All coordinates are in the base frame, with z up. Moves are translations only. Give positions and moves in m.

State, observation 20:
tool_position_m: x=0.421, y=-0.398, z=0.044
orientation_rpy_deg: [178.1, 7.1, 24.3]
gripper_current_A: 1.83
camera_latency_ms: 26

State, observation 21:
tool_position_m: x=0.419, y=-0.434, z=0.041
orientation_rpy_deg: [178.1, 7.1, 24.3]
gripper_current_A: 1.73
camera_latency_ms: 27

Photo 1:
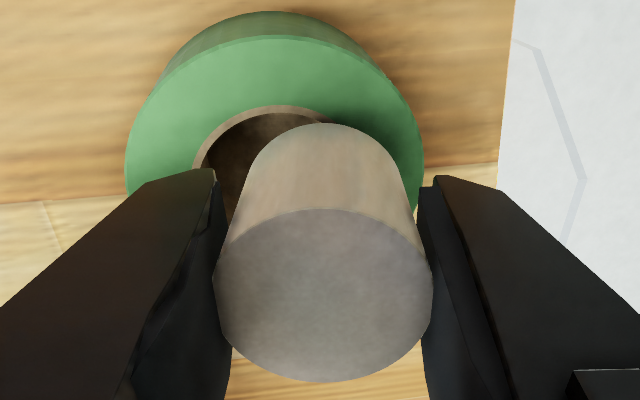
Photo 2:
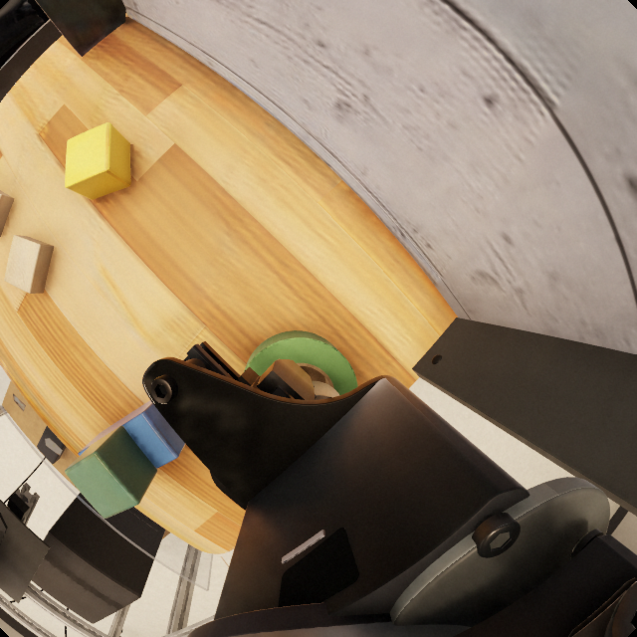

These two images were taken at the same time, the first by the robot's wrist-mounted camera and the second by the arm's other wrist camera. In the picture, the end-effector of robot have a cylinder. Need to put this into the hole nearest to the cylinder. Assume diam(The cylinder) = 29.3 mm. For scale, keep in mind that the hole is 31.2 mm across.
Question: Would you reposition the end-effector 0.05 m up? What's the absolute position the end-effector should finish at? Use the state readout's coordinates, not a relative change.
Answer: x=0.419, y=-0.434, z=0.091
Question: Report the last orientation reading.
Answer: [178.1, 7.1, 24.3]
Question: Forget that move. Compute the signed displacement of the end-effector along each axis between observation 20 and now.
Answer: x=-0.002, y=-0.036, z=-0.003
